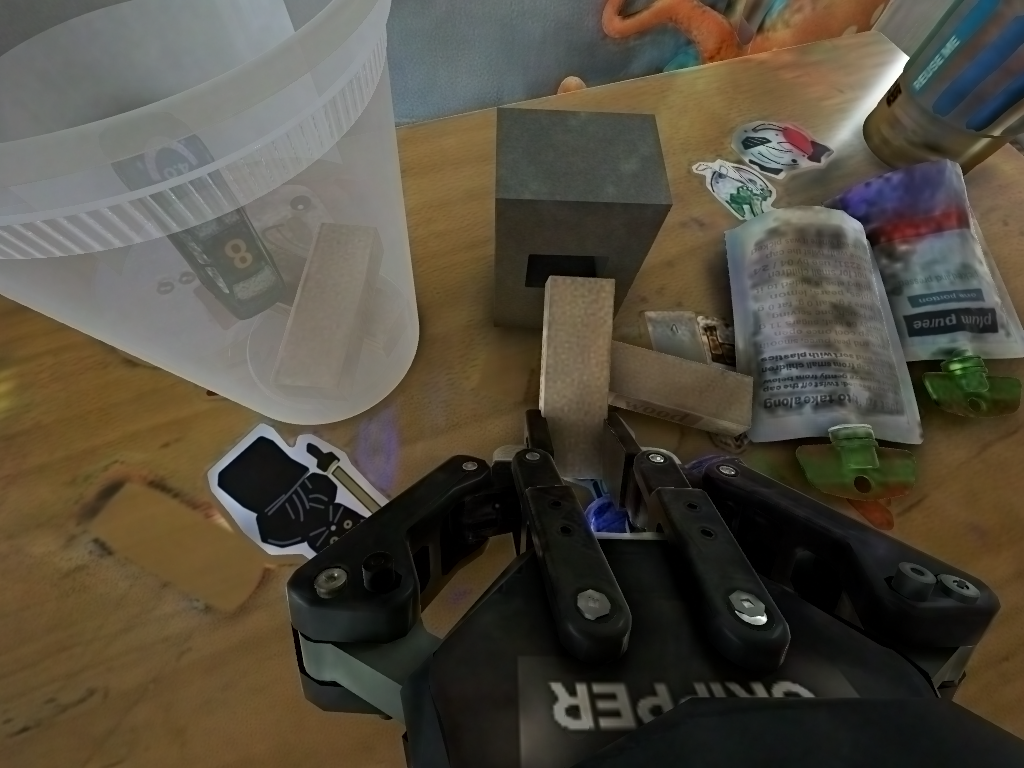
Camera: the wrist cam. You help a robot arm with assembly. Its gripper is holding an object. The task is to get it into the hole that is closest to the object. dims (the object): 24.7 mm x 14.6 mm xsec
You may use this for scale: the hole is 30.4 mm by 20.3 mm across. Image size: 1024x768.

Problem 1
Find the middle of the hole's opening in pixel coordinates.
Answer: (565, 272)
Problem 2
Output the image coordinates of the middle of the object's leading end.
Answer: (578, 280)
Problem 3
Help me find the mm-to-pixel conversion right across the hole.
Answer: 2.6
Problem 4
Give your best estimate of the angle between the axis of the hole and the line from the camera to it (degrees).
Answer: 52 degrees
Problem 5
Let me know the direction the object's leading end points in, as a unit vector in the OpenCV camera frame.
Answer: [0.05, -1.00, -0.04]
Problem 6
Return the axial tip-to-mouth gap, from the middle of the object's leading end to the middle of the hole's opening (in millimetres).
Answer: 5 mm
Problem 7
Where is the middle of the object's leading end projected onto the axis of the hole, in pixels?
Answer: (565, 282)
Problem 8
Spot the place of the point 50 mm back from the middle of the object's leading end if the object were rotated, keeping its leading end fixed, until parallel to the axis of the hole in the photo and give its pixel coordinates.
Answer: (588, 401)
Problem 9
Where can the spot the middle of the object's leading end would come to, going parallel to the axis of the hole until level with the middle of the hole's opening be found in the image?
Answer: (578, 270)
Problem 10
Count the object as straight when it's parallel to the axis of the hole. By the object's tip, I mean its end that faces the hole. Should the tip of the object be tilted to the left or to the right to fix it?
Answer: The tip should be tilted to the left.
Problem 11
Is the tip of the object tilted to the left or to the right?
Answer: The tip is tilted to the right.
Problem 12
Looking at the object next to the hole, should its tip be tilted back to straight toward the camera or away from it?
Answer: Its tip should be tilted back away from the camera.
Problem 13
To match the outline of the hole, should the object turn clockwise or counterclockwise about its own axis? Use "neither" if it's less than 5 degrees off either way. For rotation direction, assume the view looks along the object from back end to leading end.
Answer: neither
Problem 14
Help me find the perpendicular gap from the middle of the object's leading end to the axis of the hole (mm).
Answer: 5 mm
